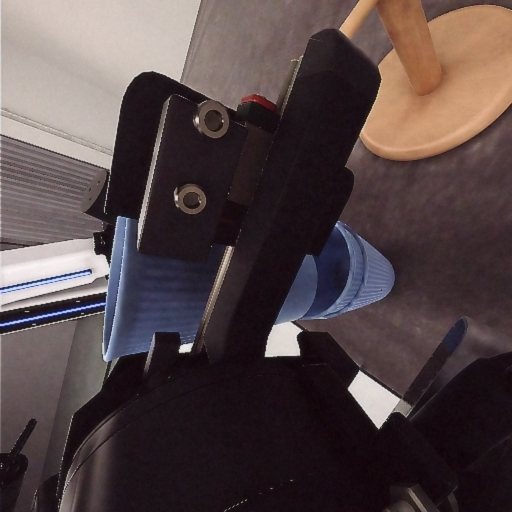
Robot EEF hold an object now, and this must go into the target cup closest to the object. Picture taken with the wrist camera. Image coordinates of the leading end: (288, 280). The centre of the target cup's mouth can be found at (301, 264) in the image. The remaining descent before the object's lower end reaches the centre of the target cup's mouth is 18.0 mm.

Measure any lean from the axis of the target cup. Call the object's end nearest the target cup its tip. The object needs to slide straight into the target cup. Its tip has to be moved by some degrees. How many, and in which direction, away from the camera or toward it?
11 degrees, away from the camera.
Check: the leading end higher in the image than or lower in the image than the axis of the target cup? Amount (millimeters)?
lower, 12.7 mm
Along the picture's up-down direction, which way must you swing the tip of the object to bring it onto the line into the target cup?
Downward
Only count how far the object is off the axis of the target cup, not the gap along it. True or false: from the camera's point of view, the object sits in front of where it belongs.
True
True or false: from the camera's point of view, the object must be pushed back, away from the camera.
True
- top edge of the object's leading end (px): (293, 240)
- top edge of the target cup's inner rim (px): (307, 214)
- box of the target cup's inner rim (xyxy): [264, 215, 349, 315]
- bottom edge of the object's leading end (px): (284, 319)
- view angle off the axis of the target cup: 36°
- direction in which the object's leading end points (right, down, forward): [0.84, 0.11, 0.54]
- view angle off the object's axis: 49°
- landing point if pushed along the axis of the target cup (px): (303, 281)
